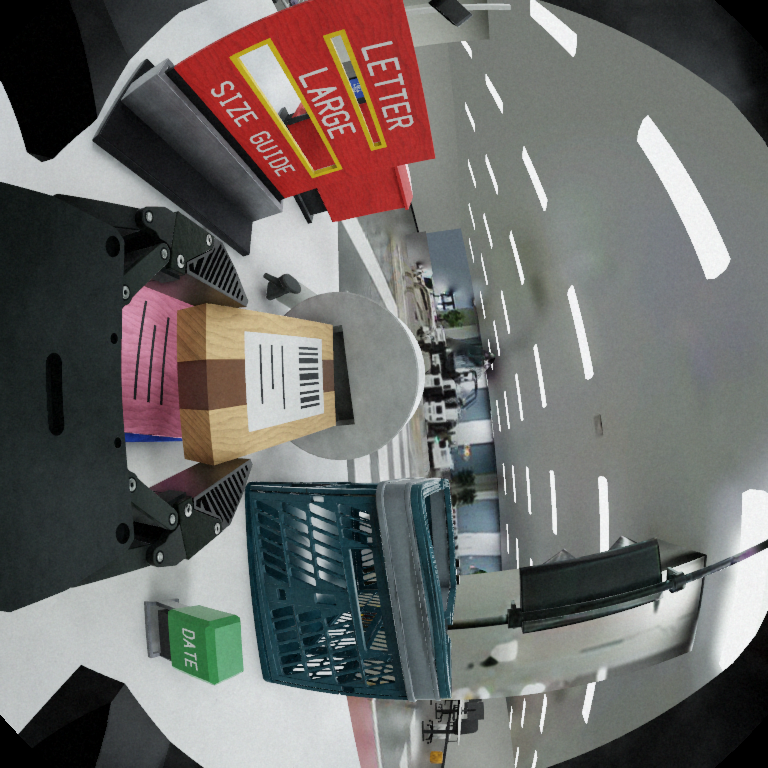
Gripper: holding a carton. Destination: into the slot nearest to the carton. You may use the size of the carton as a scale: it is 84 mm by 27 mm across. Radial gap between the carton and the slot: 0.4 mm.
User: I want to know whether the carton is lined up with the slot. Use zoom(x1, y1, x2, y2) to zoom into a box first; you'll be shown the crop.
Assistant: zoom(160, 250, 420, 510)
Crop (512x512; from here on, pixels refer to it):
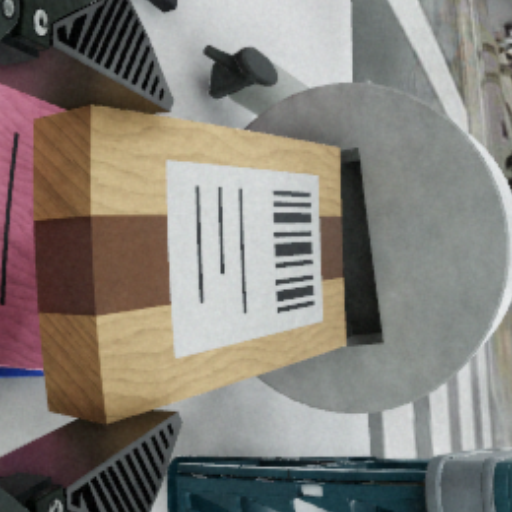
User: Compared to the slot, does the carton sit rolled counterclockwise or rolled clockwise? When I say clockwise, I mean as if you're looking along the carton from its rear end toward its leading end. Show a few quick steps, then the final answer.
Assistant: Across its leading end, its midline runs from [312, 150] to [319, 344]
Matched to the slot, that would run from [304, 151] to [327, 344]
So it's rolled about 6° clockwise
Final answer: clockwise
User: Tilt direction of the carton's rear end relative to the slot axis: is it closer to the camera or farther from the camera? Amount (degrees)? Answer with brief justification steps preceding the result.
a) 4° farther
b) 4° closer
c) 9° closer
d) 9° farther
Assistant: If it were straight, the carton would be seen about 22° from end-on
It's seen about 31° from end-on
Its rear end leans 31 - 22 = 9° farther from the camera, so its leading end points closer to the camera
Final answer: d
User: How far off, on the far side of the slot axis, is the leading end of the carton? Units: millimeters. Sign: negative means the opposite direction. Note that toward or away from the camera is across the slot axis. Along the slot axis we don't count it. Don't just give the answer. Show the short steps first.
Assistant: Leading end at [315, 247], slot at [340, 249]
Gap along the axis ≈ 4.7 mm
Pushed straight in, it lands at [319, 247]
Its miss has a component of 20.7 px farther from the camera
Scale that way ≈ 2.14 px/mm
Offset = 20.7 / 2.14 = 9.7 mm
Final answer: 9.7
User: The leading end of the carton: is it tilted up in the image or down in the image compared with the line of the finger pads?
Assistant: up
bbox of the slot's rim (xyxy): [299, 147, 383, 348]
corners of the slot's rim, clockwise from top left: [299, 158], [358, 147], [383, 343], [324, 348]
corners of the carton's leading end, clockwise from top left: [286, 152], [340, 147], [346, 345], [293, 342]
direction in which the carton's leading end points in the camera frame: [0.36, -0.06, 0.93]
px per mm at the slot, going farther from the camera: 2.2
